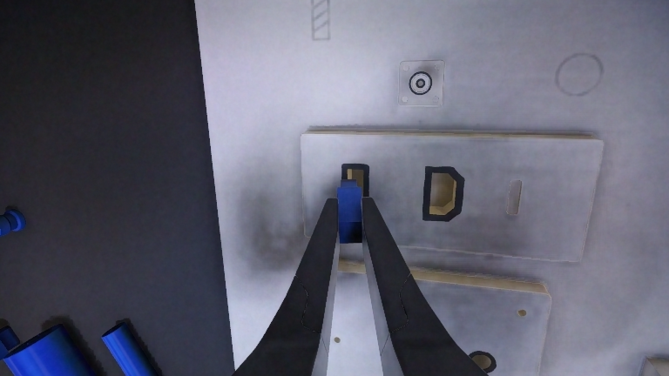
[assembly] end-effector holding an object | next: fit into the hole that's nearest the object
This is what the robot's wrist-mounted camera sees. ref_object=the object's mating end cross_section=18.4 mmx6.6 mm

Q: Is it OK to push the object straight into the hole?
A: Not yet. Swing the object's rear end 13 degrees left and 12 degrees up in the image, pivoting on its leading end. Move the object 2.0 mm right and 2.4 mm up in the image. Then slide it straight in.
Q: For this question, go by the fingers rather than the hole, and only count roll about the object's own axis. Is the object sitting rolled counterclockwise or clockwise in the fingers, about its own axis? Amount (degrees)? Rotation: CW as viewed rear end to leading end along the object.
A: 0 degrees
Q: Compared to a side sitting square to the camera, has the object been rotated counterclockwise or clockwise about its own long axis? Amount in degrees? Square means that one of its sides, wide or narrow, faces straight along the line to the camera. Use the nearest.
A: Clockwise, 2 degrees
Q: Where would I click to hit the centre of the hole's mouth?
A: (355, 190)
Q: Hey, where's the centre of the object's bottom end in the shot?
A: (349, 197)
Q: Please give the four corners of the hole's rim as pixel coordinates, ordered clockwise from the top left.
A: (346, 168), (363, 169), (363, 212), (346, 210)
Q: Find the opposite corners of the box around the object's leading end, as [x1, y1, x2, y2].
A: [340, 178, 356, 215]
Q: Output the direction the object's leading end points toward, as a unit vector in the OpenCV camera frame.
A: [0.01, -0.48, 0.88]
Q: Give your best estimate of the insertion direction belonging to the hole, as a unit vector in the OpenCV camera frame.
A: [0.24, -0.27, 0.93]
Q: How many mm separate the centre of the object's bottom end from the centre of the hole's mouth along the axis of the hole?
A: 3.3 mm
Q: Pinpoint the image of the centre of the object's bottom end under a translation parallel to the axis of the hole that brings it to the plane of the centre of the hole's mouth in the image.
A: (350, 195)
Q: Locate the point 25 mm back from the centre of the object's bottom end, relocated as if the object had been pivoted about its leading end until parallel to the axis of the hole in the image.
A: (335, 218)
